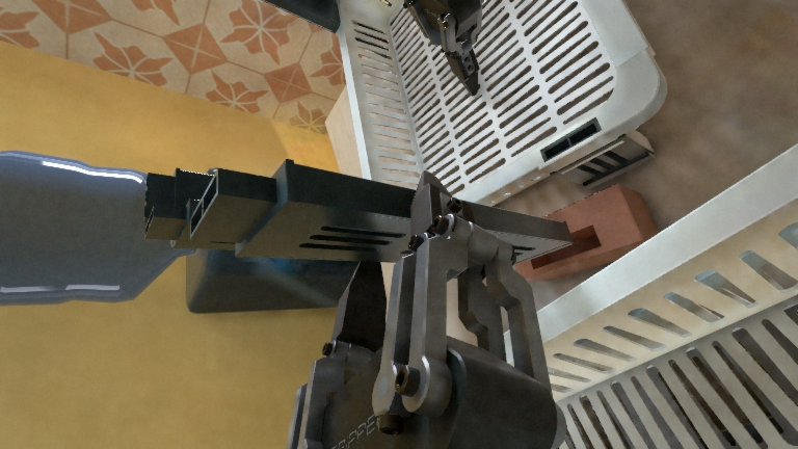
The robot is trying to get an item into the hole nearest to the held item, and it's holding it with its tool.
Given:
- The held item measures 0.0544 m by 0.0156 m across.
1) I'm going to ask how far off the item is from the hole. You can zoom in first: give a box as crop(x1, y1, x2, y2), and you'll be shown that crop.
crop(350, 50, 730, 430)
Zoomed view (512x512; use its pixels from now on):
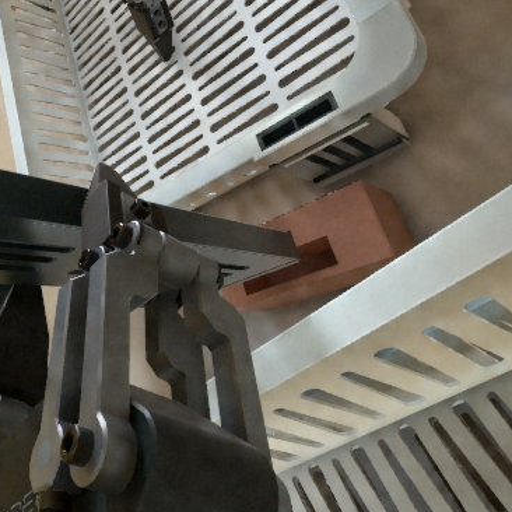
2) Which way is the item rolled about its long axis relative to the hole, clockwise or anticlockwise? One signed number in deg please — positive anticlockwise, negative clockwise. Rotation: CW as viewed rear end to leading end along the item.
0
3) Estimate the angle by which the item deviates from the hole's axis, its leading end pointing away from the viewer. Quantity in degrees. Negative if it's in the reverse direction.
1
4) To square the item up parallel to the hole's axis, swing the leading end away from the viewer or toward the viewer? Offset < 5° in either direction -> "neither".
neither
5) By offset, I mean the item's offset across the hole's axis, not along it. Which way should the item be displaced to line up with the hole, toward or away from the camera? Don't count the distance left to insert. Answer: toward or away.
toward
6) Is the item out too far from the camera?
Yes
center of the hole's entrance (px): [284, 267]
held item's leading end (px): [264, 265]
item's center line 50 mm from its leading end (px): [213, 259]
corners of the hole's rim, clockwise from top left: [238, 269], [326, 235], [338, 264], [246, 295]
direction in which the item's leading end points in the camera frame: [0.77, 0.10, 0.63]
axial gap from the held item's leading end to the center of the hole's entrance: 17 mm
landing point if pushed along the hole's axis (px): [279, 267]
